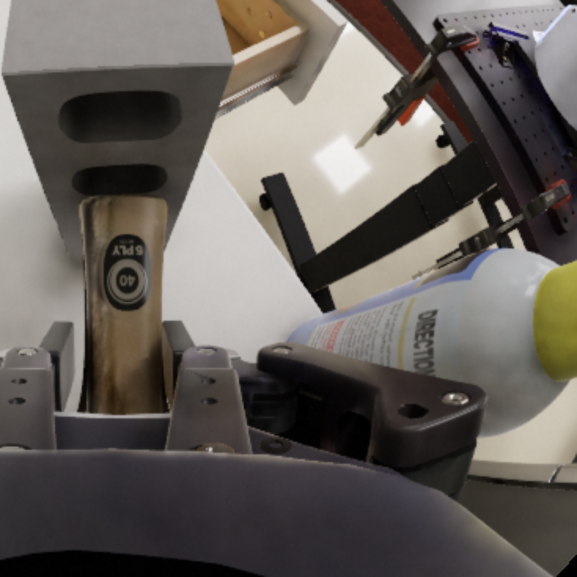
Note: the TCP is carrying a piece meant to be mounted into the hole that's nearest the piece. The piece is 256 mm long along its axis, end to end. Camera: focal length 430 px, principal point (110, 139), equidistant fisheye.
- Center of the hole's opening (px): (119, 181)
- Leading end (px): (123, 205)
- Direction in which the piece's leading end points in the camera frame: [0.02, -0.87, 0.50]
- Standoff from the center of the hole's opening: 5 mm
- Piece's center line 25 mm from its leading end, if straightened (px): (128, 270)
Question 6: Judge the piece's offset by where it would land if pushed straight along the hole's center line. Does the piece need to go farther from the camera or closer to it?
Closer to the camera, by 11 mm.
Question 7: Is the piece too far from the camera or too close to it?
Too far from the camera, by 11 mm.
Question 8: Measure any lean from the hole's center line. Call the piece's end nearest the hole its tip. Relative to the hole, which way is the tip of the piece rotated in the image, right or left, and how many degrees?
Right, 4 degrees
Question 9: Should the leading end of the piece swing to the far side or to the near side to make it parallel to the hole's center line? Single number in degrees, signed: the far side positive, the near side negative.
0
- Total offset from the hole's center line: 11 mm
